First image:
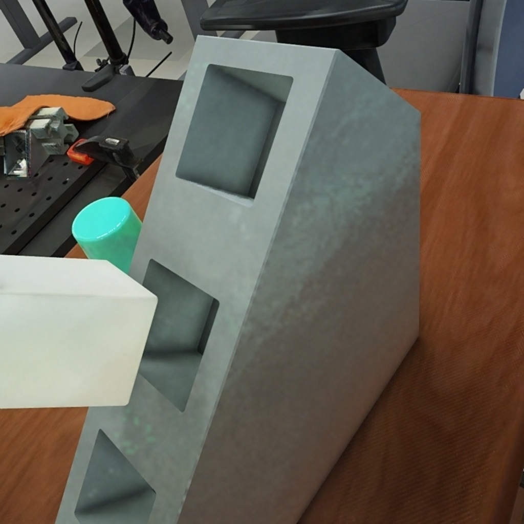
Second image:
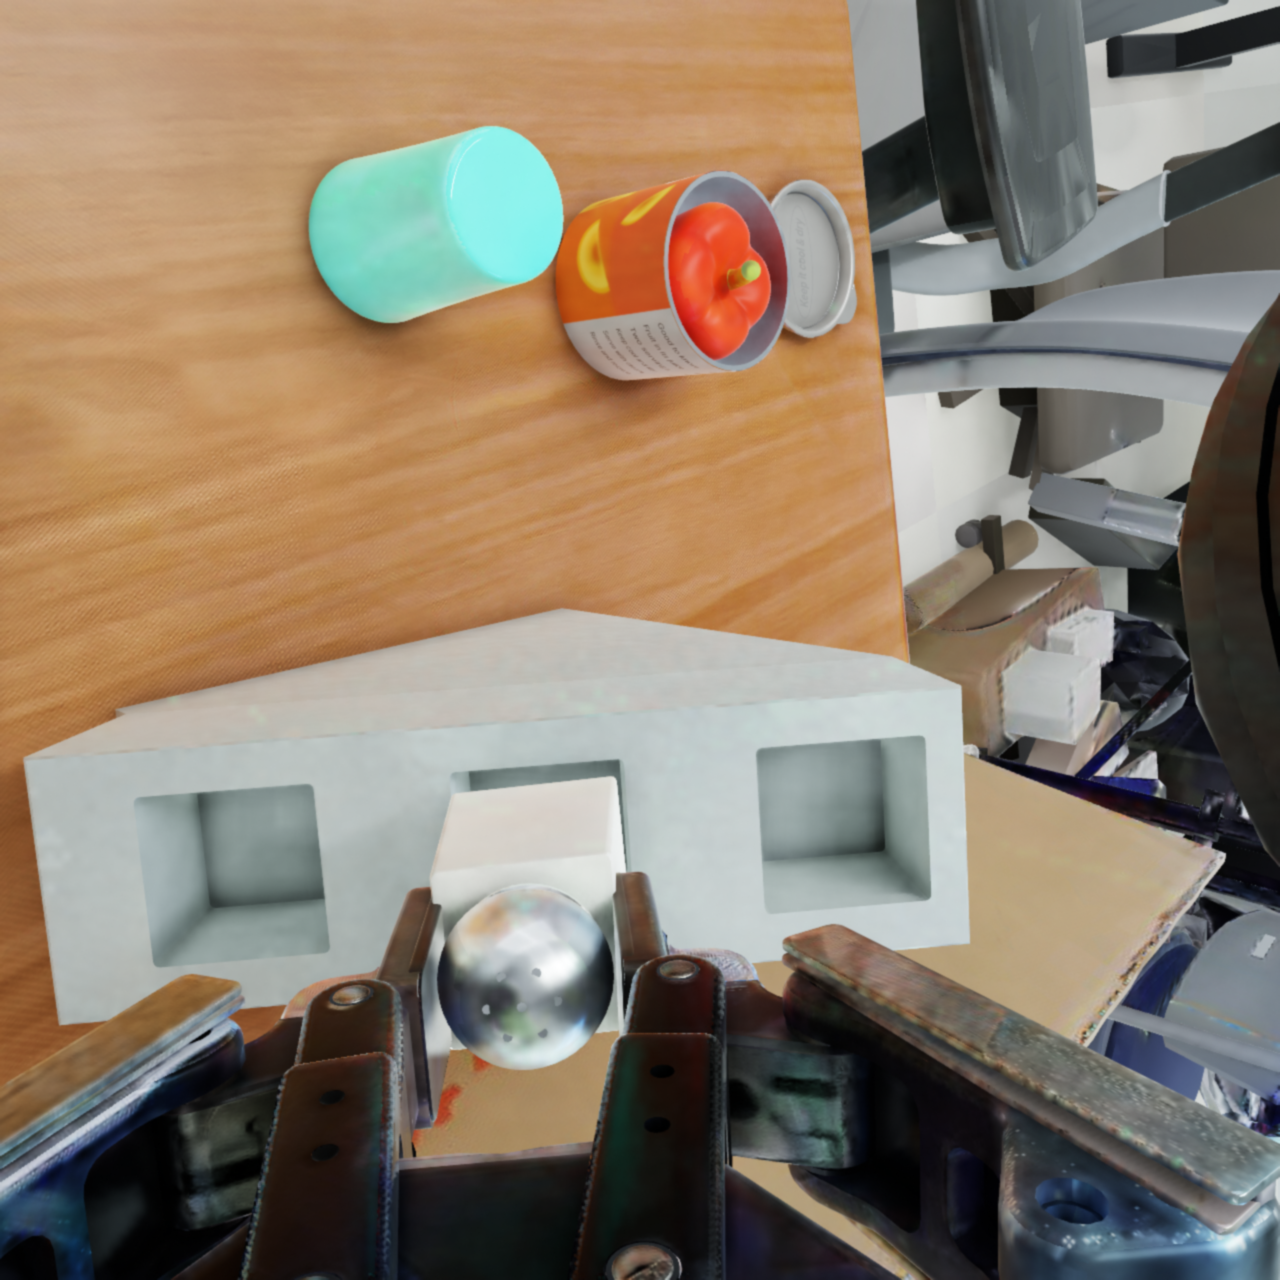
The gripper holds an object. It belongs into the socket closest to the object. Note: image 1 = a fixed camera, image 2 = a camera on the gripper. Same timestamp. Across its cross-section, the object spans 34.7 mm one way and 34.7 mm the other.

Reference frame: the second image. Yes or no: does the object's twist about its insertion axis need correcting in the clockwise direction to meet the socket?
Yes
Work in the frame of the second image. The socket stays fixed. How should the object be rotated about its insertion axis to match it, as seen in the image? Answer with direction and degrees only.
clockwise 2 degrees
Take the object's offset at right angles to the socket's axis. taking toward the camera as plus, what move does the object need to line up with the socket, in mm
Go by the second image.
-2 mm
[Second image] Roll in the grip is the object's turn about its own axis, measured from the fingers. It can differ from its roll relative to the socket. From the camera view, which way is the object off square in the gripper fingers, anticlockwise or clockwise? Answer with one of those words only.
anticlockwise
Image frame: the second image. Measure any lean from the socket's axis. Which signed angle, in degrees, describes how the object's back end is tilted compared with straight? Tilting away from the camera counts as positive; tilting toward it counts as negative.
-4°
